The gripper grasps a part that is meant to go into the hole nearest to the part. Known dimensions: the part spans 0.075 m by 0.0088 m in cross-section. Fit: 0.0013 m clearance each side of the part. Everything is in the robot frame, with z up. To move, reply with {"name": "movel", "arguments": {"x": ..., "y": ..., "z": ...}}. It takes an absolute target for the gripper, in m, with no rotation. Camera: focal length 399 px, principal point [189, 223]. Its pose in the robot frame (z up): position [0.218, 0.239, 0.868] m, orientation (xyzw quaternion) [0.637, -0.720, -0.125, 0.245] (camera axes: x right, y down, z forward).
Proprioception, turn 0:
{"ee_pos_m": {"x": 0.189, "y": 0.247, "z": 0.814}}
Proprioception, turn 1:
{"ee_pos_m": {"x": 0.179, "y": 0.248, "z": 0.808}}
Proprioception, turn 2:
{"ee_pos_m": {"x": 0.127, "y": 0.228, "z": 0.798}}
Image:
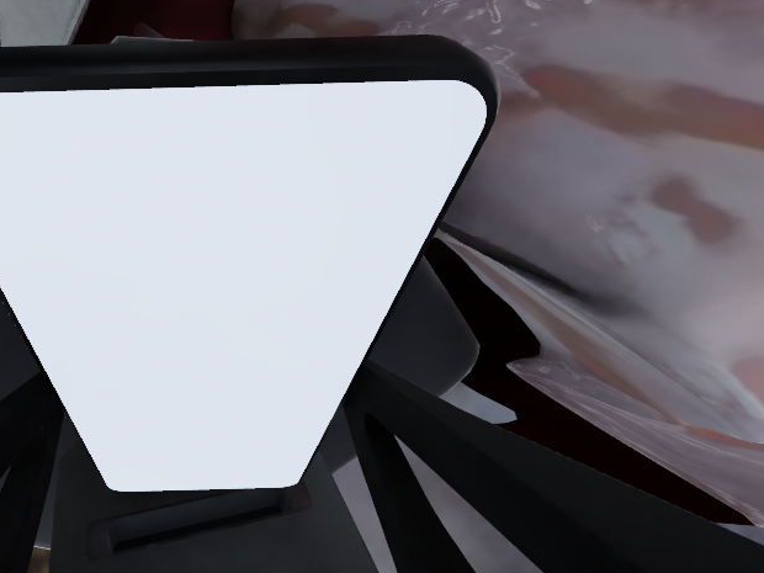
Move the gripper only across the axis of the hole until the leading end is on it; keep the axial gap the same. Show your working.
Now at {"x": 0.127, "y": 0.228, "z": 0.798}
Move by {"x": 0.000, "y": 0.000, "z": 0.002}
x: 0.127 + 0.000 = 0.127
y: 0.228 + 0.000 = 0.228
z: 0.798 + 0.002 = 0.800
=> {"name": "movel", "arguments": {"x": 0.127, "y": 0.228, "z": 0.800}}
